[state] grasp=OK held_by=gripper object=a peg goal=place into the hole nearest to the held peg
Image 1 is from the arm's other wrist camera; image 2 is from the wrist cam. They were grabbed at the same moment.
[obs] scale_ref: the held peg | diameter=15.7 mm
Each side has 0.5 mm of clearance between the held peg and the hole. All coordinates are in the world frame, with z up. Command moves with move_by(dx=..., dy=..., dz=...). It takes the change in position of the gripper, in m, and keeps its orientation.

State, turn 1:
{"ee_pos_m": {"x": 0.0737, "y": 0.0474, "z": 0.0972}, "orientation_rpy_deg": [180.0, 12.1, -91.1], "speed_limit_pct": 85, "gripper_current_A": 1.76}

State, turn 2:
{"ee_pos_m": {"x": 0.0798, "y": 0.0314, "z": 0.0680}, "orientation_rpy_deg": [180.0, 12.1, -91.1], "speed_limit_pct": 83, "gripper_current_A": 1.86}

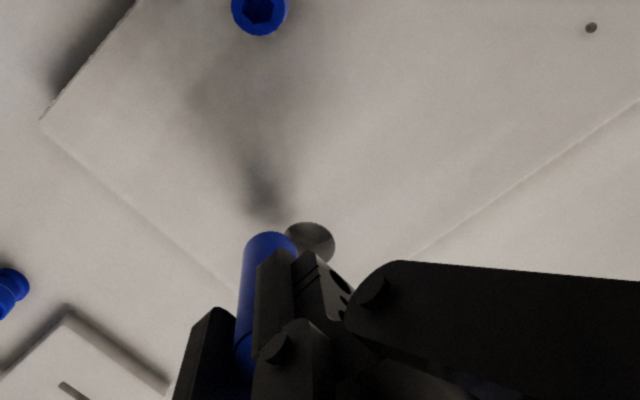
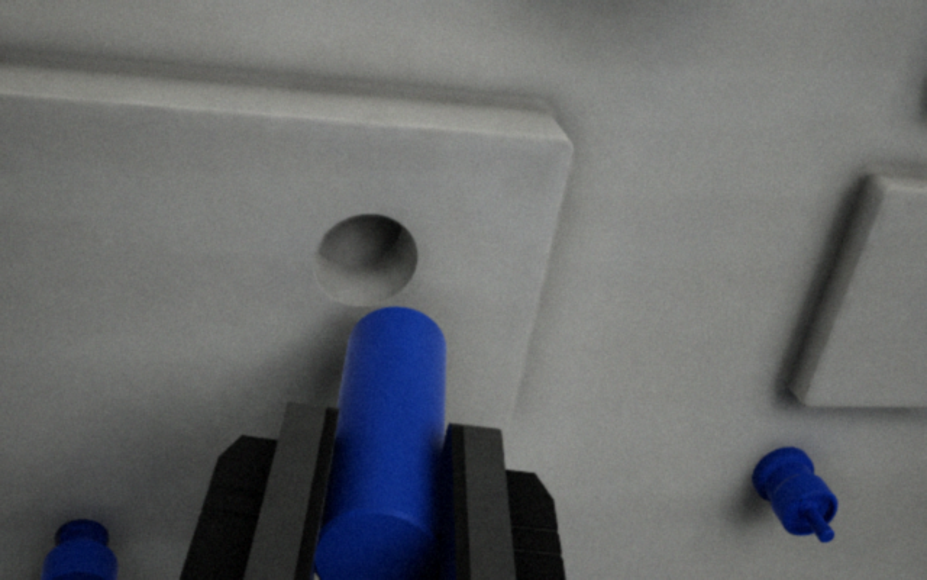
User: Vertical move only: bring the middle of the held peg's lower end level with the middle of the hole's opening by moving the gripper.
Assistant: move_by(dx=0.0000, dy=0.0000, dz=-0.0115)
